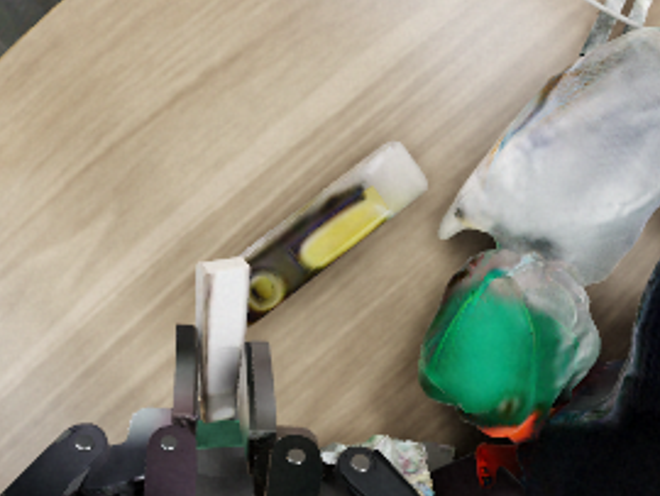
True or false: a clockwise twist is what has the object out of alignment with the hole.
False
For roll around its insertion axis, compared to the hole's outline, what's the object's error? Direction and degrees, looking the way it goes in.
Counterclockwise 18°
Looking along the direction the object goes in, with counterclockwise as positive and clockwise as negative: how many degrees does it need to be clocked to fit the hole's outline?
-18°
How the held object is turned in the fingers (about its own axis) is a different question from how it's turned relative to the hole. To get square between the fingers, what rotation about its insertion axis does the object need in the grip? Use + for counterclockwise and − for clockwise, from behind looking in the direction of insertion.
-21°
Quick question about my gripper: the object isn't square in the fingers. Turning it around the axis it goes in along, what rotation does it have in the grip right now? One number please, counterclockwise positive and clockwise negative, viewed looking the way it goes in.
21°
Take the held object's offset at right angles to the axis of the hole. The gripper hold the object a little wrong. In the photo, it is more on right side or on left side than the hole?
Left side
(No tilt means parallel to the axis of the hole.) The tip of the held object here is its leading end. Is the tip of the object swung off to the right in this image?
No.
